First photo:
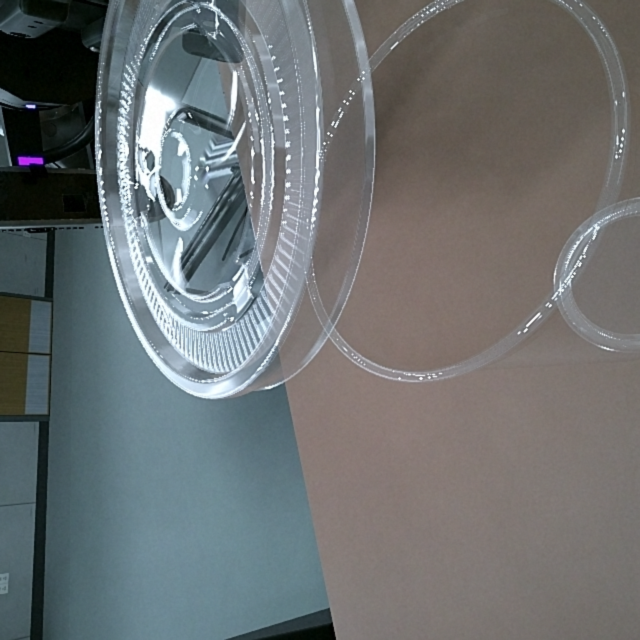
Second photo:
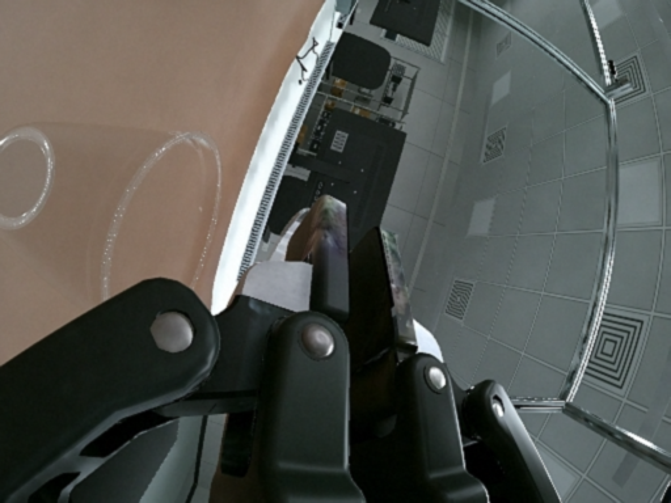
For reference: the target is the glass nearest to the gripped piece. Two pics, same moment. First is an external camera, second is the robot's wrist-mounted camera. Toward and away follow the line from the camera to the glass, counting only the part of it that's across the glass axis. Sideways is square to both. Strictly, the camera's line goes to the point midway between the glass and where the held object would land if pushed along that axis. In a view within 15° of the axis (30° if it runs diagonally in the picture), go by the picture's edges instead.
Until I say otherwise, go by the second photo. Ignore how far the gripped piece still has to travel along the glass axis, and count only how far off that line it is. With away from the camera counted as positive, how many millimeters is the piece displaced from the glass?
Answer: -1.3 mm

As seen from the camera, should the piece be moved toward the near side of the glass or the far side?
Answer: far

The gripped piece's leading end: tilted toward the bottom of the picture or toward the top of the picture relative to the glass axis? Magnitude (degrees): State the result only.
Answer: up, 2.1 degrees

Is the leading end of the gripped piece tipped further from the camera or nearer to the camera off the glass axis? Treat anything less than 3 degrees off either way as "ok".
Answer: nearer

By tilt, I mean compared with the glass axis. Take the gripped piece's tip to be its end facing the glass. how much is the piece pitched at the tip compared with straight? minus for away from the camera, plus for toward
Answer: +14.3°
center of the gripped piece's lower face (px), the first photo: [215, 174]
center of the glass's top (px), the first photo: [411, 186]
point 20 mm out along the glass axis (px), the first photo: [351, 161]
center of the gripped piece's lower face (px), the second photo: [256, 323]
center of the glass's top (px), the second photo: [177, 244]
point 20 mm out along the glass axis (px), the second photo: [217, 258]
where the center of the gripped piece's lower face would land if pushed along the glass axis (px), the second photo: [161, 287]
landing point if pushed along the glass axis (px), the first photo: [358, 220]

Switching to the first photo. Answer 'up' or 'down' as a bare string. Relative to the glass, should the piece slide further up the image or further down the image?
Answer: up

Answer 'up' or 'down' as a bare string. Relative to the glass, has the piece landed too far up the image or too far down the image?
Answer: down
